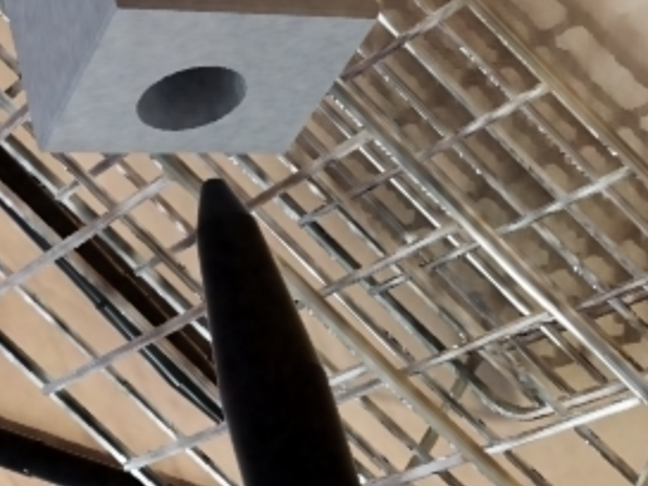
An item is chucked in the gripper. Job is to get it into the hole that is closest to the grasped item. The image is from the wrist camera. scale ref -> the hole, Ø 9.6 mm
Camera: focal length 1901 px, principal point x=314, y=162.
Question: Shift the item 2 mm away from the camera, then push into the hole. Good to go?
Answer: Not yet. Tilt the item's rear end 5° away from the camera, pivoting on its leading end. Then make that move, and push it straight in.

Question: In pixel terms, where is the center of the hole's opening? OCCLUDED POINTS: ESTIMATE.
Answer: x=191, y=99

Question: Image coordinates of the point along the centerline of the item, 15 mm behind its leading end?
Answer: x=256, y=337

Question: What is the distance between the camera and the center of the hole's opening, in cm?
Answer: 16.2 cm

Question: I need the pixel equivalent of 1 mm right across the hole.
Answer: 11.8

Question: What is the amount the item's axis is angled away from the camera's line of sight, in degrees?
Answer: 56

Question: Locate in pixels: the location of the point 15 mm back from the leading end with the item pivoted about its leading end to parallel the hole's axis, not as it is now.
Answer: x=258, y=344

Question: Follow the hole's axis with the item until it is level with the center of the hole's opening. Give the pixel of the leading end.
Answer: x=184, y=85
